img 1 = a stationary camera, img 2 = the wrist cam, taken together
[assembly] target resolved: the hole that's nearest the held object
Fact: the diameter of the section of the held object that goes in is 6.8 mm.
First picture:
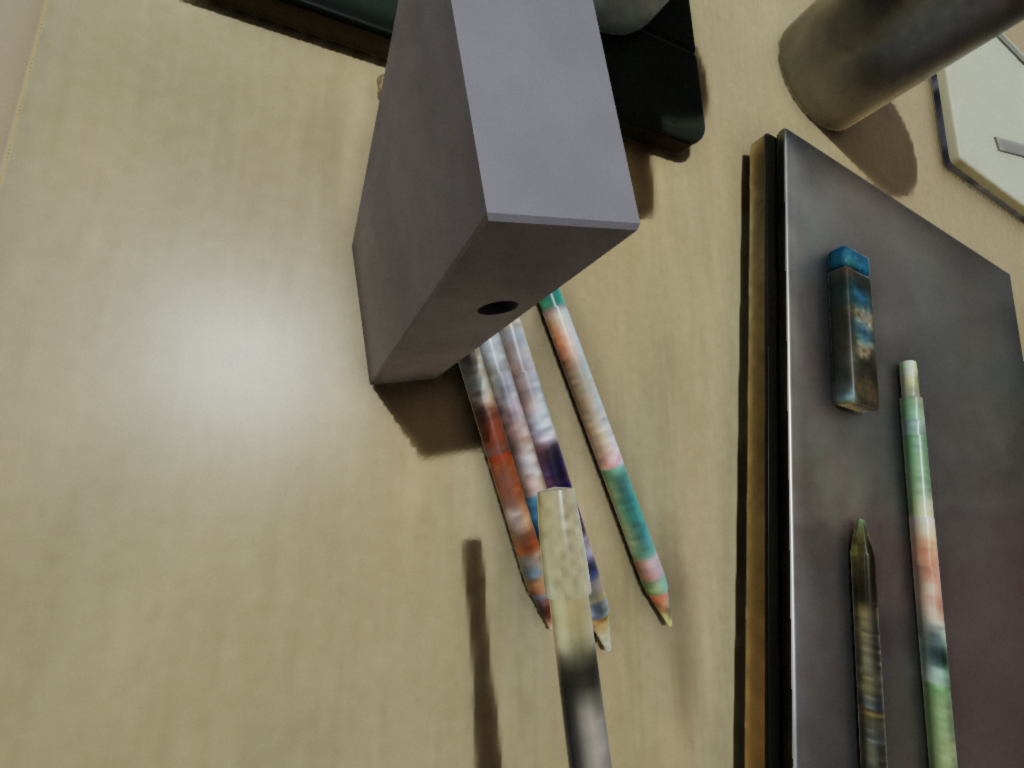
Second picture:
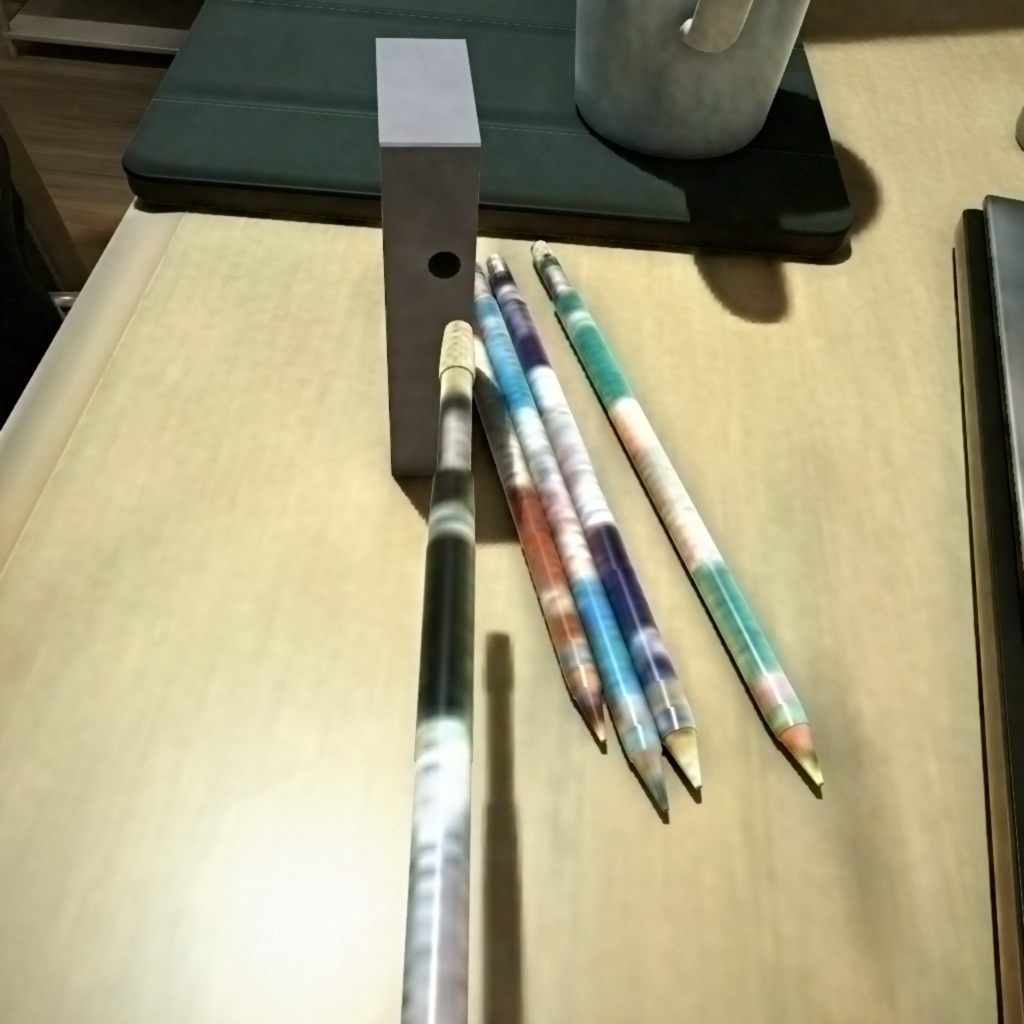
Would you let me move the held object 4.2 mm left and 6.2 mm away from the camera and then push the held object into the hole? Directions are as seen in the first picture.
No. Tilt the held object's rear end 3° right and 5° away from the camera, pivoting on its leading end. Then make that move, and push it straight in.
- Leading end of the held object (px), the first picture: (554, 486)
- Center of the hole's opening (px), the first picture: (497, 308)
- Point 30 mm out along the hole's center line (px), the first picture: (526, 480)
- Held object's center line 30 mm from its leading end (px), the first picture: (582, 707)
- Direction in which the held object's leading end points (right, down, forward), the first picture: [-0.11, -0.97, 0.21]
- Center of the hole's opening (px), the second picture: (444, 265)
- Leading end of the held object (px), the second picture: (458, 330)
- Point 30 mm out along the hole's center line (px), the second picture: (452, 355)
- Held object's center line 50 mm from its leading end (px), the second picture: (452, 514)
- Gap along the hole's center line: 31.0 mm
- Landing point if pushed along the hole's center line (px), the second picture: (449, 236)
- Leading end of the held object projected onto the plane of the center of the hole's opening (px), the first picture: (520, 292)
